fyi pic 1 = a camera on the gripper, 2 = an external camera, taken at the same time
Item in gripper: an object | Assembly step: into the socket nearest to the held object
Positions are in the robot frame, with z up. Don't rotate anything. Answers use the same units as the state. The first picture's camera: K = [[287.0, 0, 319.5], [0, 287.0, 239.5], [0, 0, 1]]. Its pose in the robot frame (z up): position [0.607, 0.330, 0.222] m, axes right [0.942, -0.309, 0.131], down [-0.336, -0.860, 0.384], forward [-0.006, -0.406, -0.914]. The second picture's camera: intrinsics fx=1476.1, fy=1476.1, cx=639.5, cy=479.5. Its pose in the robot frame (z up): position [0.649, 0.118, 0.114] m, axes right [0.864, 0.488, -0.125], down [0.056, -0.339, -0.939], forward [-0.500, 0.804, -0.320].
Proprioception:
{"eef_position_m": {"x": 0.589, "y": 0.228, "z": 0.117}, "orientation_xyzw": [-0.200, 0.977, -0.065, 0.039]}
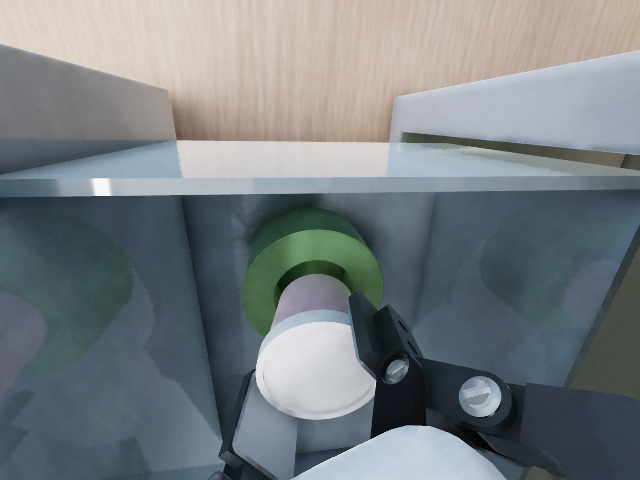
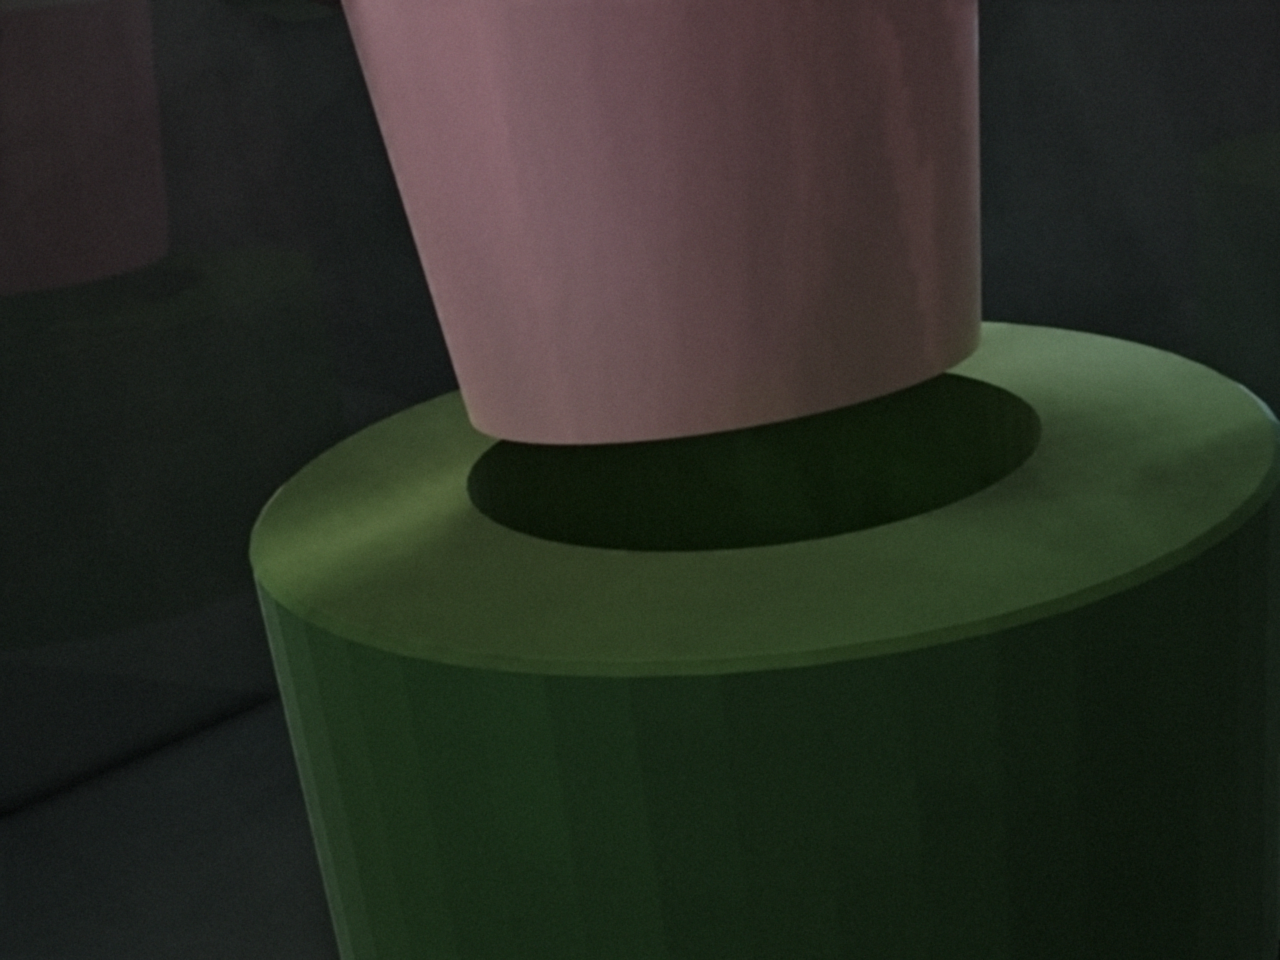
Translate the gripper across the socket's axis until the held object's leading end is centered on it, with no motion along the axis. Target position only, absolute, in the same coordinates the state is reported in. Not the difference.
{"x": 0.590, "y": 0.230, "z": 0.117}

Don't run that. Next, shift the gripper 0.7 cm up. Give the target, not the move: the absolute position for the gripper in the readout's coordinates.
{"x": 0.589, "y": 0.228, "z": 0.124}

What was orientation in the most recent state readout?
[-0.200, 0.977, -0.065, 0.039]
